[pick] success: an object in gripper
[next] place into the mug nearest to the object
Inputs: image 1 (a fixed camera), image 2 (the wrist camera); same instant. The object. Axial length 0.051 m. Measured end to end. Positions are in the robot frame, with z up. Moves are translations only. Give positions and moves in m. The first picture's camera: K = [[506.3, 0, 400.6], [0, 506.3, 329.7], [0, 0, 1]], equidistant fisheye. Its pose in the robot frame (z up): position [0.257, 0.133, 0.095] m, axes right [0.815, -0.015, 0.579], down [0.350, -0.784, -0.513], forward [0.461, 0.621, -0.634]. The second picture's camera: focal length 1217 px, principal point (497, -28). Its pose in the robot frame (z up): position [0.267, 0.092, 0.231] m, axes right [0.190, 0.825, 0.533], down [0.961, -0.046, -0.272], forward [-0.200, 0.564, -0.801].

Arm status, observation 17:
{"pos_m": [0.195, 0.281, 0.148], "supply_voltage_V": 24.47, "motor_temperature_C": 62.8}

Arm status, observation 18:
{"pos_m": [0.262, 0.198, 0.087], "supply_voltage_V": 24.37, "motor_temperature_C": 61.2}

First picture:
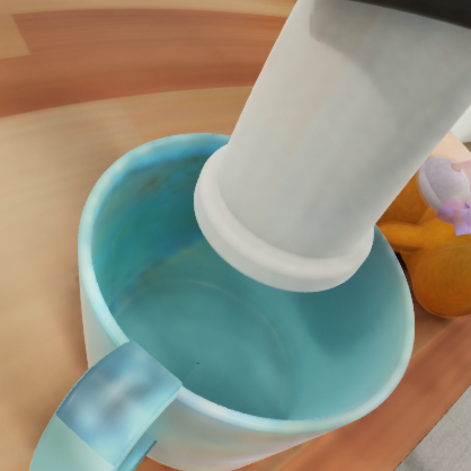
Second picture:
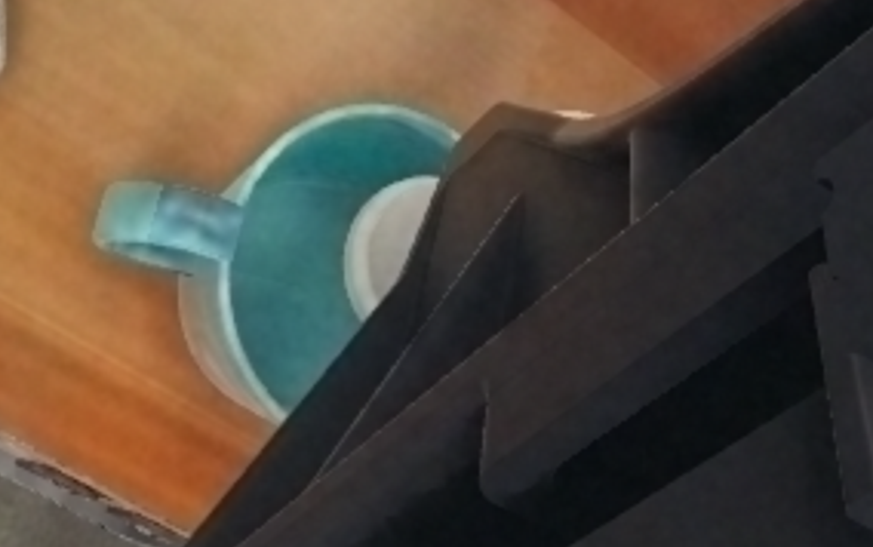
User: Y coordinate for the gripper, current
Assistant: 0.198 m

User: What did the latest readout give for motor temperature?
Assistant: 61.2 C

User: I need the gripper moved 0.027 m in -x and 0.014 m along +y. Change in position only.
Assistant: [-0.027, 0.014, 0.000]
